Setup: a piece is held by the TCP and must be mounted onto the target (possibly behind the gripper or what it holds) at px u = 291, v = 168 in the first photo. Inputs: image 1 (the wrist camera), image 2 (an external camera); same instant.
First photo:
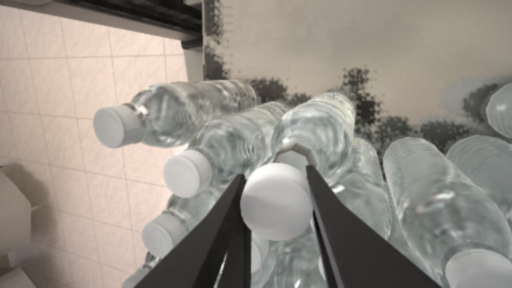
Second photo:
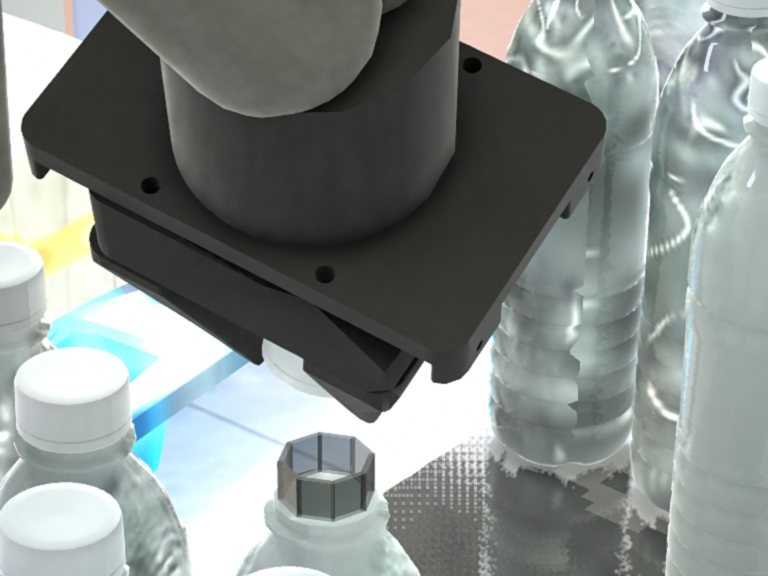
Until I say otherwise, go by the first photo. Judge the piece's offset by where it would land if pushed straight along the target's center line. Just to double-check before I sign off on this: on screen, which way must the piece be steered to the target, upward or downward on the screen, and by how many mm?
Upward, 1.6 mm

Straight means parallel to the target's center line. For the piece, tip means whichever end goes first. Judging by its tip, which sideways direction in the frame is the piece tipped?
Left

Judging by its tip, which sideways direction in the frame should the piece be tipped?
Right

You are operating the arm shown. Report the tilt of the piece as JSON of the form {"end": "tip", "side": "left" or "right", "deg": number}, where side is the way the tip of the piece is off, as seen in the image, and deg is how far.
{"end": "tip", "side": "left", "deg": 13}
